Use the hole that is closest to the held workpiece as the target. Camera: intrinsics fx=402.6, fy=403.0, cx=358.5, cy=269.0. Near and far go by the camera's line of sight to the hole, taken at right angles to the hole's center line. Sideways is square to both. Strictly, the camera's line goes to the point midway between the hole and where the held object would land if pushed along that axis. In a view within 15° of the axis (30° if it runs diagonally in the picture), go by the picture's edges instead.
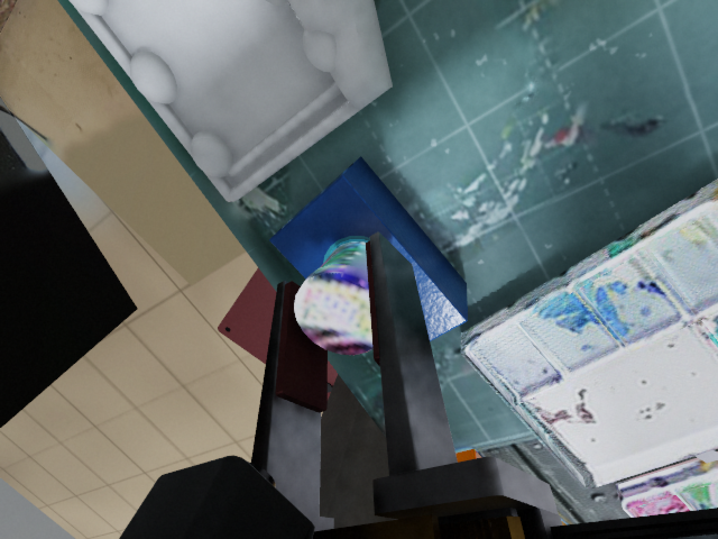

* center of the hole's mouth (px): [360, 271]
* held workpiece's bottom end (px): [361, 273]
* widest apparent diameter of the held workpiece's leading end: 70 px
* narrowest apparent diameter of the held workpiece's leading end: 59 px
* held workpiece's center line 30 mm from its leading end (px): [340, 316]
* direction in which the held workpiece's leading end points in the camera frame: [0.23, -0.47, 0.85]
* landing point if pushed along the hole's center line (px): [369, 254]
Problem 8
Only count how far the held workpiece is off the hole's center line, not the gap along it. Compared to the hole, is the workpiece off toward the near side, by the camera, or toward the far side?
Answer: Toward the near side, 10.0 mm.
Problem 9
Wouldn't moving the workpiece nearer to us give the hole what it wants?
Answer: No
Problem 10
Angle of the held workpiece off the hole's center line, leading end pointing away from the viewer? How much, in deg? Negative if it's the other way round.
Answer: -1
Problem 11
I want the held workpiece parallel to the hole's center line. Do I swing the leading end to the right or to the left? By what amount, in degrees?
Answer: left, 1°
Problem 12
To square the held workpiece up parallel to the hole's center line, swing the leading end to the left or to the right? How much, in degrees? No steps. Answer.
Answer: left, 1°
